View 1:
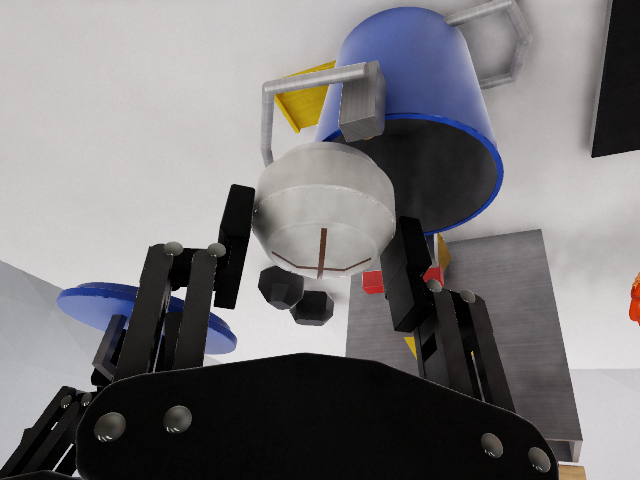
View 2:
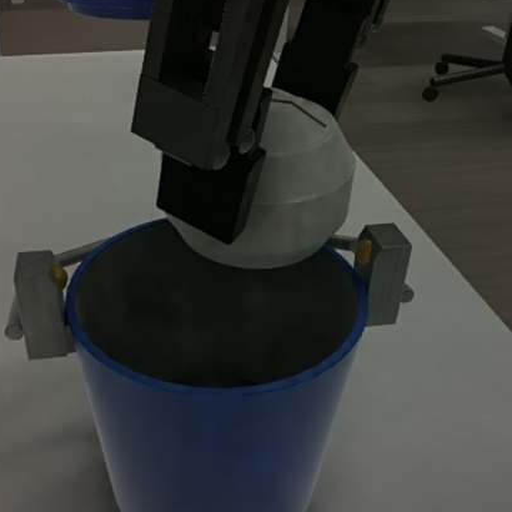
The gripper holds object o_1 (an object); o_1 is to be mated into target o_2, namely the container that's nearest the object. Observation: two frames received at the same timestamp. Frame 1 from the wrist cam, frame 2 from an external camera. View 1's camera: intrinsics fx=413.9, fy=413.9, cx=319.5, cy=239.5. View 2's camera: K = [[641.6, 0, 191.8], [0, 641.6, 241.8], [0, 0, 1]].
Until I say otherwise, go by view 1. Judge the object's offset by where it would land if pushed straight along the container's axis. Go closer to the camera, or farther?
Farther.
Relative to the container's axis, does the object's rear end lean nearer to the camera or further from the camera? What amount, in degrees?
Nearer, 1°
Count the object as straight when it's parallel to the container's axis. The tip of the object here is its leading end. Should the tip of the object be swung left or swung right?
It should be swung right.
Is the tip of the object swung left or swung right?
It's swung left.
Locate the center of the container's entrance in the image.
[399, 187]
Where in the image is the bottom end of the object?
[325, 179]
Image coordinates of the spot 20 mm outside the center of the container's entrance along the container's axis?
[398, 237]
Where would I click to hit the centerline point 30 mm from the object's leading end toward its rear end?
[321, 256]
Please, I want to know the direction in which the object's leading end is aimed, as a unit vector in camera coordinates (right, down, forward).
[0.05, -0.85, 0.52]
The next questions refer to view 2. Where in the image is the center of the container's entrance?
[215, 286]
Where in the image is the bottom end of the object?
[252, 226]
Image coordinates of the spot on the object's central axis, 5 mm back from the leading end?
[253, 209]
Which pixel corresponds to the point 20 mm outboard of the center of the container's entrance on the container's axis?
[217, 207]
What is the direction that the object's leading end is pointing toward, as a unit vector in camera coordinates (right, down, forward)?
[0.00, 0.81, 0.58]
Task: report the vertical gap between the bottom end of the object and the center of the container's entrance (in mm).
1.4 mm
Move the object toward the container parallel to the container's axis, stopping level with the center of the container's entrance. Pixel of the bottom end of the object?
[252, 231]
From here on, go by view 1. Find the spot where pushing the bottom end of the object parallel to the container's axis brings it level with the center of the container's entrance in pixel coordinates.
[325, 175]
